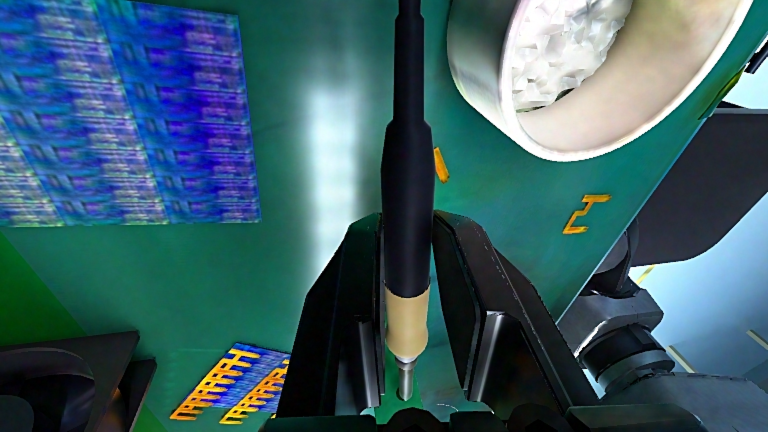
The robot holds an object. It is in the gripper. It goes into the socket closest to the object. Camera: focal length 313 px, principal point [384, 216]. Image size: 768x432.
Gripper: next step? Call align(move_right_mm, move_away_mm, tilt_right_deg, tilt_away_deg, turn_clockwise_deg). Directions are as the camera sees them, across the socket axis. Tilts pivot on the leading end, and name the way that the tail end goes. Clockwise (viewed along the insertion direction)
align(-1.8, 4.6, 0, 2, 0)
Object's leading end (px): [405, 399]
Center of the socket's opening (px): [402, 393]
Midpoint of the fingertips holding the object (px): [405, 217]
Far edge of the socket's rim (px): [402, 386]
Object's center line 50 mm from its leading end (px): [406, 364]
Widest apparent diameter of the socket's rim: 15 px
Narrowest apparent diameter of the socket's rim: 14 px
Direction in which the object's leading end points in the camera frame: [0.04, 0.76, 0.65]
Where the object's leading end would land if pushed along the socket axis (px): [405, 401]
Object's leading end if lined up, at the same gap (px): [402, 391]
